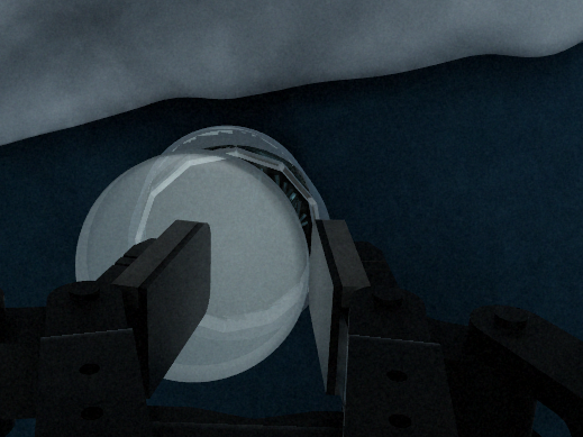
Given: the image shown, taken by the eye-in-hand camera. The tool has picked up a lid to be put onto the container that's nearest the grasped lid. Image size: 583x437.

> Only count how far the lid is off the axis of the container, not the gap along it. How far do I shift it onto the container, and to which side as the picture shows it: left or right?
9 mm to the right
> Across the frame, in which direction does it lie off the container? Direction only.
left
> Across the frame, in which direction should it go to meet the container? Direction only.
right
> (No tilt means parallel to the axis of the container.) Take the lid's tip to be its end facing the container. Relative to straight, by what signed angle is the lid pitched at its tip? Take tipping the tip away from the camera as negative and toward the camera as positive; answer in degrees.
-7°
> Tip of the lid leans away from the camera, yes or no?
Yes
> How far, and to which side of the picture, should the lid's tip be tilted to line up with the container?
4° to the left
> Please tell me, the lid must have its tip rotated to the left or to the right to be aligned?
To the left.
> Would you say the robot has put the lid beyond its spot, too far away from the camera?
Yes
